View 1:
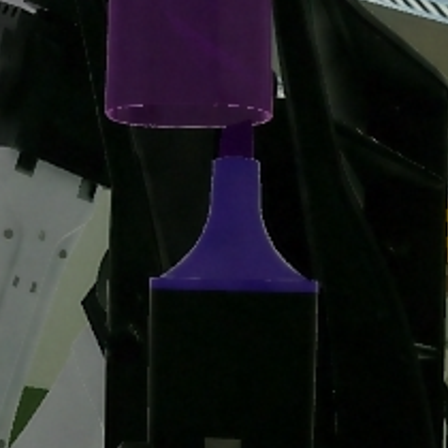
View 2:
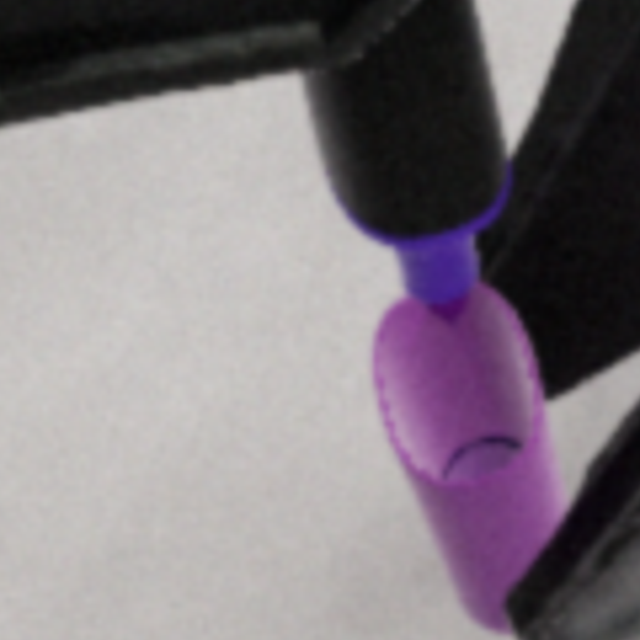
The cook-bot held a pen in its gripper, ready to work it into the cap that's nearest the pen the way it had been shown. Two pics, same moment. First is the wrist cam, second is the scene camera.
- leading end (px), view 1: [238, 119]
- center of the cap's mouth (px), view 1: [188, 116]
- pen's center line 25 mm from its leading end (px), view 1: [234, 273]
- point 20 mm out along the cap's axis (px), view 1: [187, 239]
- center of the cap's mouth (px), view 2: [455, 377]
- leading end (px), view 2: [449, 315]
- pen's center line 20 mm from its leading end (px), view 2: [419, 186]
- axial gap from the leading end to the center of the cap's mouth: 0.3 mm
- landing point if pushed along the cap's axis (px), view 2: [450, 317]
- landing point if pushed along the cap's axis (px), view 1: [238, 117]
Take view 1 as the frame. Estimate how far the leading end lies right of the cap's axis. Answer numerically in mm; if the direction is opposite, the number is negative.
7.9
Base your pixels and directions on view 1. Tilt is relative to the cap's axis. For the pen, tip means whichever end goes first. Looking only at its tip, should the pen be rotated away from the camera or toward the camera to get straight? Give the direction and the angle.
Away from the camera, 3°
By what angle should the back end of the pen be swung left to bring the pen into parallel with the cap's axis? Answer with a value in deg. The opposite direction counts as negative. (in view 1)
0
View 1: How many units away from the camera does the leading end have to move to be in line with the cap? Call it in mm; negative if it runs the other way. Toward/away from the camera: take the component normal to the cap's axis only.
-0.2
